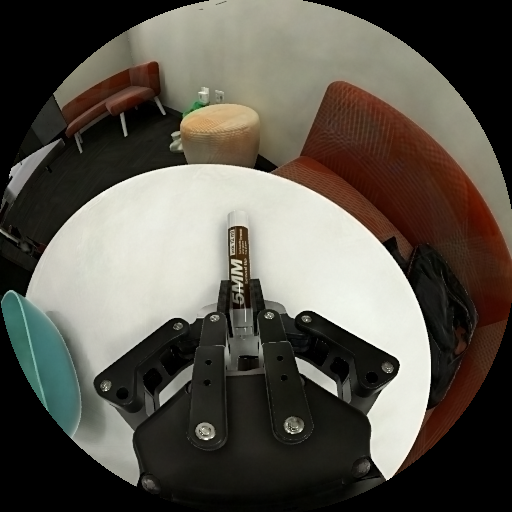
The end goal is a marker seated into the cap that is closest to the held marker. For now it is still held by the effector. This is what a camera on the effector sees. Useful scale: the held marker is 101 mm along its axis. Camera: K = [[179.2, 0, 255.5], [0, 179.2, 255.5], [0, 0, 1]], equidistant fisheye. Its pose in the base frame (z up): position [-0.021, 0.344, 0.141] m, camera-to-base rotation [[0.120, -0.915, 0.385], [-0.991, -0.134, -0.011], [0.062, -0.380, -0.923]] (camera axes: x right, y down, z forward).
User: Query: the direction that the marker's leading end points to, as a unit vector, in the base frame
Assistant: [-0.98, -0.19, -0.05]
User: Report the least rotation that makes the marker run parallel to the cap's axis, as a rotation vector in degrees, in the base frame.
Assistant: [0, 3, -6]
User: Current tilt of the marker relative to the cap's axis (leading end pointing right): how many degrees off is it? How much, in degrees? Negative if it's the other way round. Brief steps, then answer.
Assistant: Leading end at [243, 339]
50 mm back along its center line: [239, 273]
If it were straight, that would be at [246, 274]
The difference has a component of 6.6 px left
At about 1.29 px/mm, that's 6.6 / 1.29 = 5.1 mm
Its rear end leans asin(5.1 / 50) = 6° that way, so its leading end points right
Answer: 6
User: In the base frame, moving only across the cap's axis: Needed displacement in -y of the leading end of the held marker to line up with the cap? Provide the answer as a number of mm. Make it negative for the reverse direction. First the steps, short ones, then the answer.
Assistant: Move right ≈ 4.3 mm, along [0.09, -1.00, 0.01]
Move away from the camera ≈ -2.7 mm, along [0.00, -0.01, -1.00]
y: 4.3 × -1.0 + -2.7 × -0.01 = -4.3 mm
Answer: 4.3
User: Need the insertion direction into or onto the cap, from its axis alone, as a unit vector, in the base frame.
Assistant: [-1.00, -0.09, 0.00]
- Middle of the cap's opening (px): [248, 357]
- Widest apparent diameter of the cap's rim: 20 px
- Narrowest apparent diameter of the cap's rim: 3 px
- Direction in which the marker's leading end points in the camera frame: [0.07, 0.94, -0.33]
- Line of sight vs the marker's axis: 83°
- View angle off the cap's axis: 80°
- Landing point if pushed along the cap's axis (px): [242, 356]
